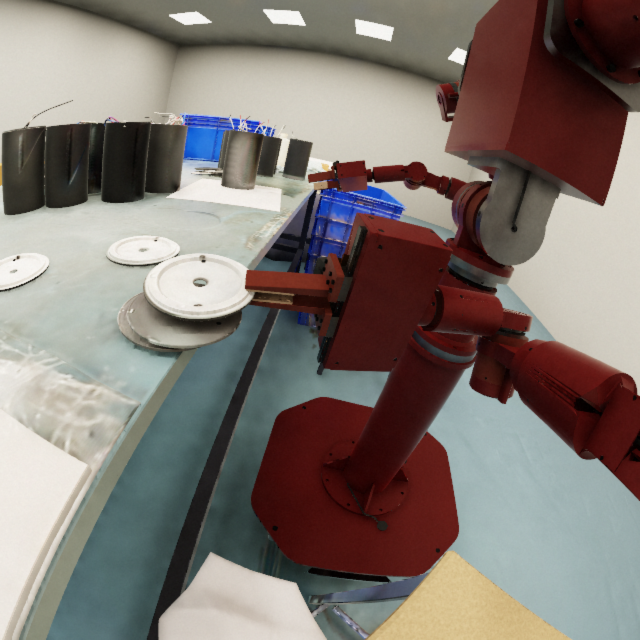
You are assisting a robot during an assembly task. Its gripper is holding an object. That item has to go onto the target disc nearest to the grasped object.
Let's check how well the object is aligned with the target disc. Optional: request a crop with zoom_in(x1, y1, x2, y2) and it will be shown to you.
zoom_in(70, 190, 290, 410)
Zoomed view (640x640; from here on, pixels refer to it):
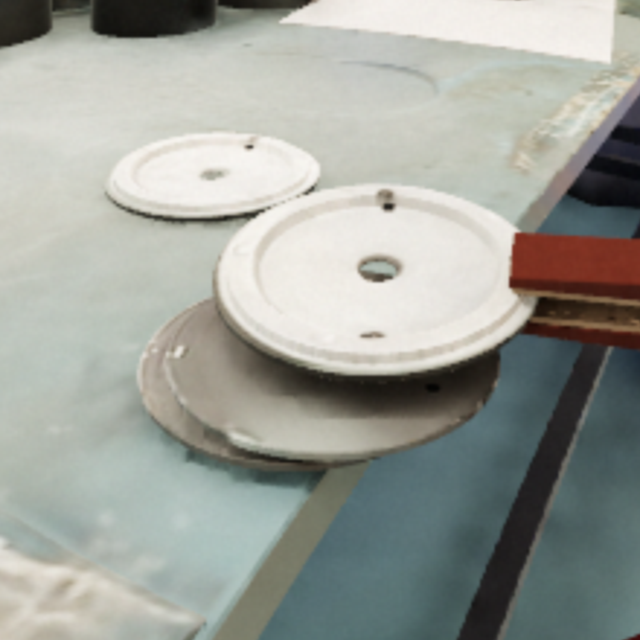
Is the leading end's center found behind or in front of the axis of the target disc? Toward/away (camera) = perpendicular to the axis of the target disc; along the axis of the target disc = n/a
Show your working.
Leading end at x=377, y=273, target disc at x=333, y=345
Gap along the axis ≈ 14.9 mm
Pushed straight on, it lands at x=376, y=319
Its miss has a component of 26.2 px away from the viewer
Scale that way ≈ 1.82 px/mm
Offset = 26.2 / 1.82 = 14.4 mm
=> Behind
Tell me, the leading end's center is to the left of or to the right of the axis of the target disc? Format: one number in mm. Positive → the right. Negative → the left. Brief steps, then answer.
Leading end at x=377, y=273, target disc at x=333, y=345
Gap along the axis ≈ 14.9 mm
Pushed straight on, it lands at x=376, y=319
Its miss has a component of 42.5 px to the right
Scale that way ≈ 3.48 px/mm
Offset = 42.5 / 3.48 = 12.2 mm
=> 12.2
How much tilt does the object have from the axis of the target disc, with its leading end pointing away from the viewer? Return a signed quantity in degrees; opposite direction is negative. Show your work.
If it were straight, the object would be seen about 63° from end-on
It's seen about 56° from end-on
Its top leans 63 - 56 = 7° toward the viewer, so its leading end points away from the viewer
=> 7
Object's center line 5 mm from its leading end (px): x=377, y=258
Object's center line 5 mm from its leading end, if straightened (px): x=378, y=257
